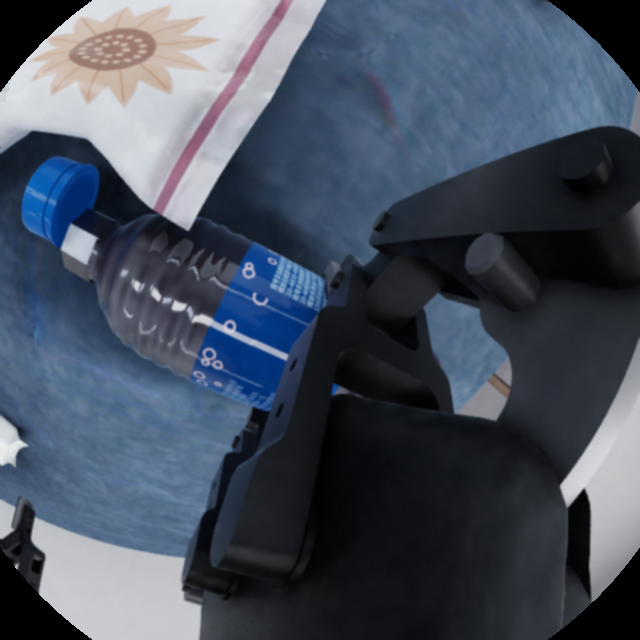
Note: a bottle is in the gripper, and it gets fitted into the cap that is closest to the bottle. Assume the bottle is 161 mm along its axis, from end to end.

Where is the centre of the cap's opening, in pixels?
(76, 206)
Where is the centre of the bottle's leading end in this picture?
(82, 239)
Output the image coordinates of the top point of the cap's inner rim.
(91, 176)
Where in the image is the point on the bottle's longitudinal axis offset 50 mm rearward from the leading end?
(180, 290)
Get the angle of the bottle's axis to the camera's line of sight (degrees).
55°
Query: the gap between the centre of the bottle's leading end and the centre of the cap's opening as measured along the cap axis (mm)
4.7 mm
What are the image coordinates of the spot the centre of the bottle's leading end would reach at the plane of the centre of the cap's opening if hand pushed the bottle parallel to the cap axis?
(73, 235)
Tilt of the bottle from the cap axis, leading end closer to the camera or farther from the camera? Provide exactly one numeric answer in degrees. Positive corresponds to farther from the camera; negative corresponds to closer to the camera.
10
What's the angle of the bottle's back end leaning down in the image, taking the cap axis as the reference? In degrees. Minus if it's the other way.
4
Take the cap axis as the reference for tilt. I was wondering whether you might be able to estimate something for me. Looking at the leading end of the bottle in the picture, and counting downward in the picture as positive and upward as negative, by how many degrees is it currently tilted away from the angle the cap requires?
-4°
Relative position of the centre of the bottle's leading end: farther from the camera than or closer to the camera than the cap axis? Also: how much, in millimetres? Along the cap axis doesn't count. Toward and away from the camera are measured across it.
Farther, 8.2 mm
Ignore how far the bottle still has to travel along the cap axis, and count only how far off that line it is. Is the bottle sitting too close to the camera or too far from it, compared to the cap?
Too far
